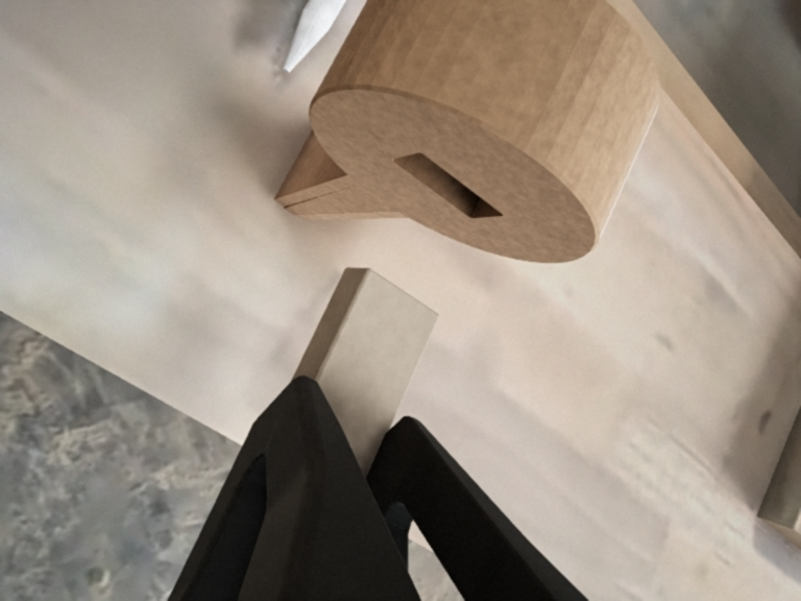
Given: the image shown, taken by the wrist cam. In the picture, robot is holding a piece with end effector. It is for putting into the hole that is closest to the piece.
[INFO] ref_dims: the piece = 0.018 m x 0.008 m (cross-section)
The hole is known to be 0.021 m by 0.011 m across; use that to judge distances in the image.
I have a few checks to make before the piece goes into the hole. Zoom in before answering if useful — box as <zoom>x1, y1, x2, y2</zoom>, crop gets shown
<zoom>170, 90, 550, 470</zoom>
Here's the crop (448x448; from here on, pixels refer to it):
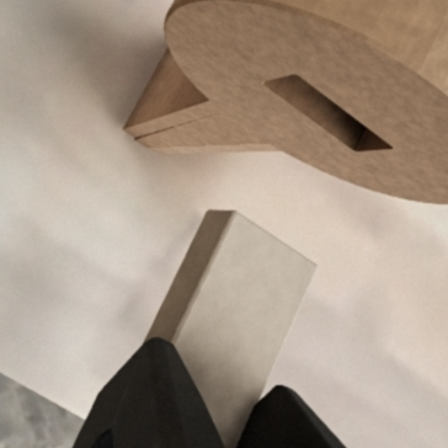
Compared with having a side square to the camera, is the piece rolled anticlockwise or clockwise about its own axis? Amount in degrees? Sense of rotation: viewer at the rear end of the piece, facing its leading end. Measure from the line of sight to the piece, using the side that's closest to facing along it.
clockwise, 33°
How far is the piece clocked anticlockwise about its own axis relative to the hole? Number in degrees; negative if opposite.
-6
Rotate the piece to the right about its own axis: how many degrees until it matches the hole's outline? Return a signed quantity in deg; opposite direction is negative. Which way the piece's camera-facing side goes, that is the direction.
-6
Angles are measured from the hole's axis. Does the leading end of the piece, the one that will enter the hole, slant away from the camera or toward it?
away
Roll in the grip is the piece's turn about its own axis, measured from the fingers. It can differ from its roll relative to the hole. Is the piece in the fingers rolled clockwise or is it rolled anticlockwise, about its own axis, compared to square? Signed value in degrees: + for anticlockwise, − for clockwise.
-7
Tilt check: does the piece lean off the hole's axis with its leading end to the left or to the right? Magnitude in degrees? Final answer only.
left, 2°
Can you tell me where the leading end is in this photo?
(264, 237)
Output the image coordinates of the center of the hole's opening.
(327, 115)
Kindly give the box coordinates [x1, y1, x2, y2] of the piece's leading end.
[206, 208, 320, 265]
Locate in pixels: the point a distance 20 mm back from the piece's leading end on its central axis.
(209, 356)
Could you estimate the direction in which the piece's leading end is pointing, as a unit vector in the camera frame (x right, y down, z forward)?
[0.40, -0.89, 0.23]
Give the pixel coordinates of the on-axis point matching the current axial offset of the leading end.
(266, 238)
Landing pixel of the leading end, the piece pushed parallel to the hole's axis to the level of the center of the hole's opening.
(324, 115)
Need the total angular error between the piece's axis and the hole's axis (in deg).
3°
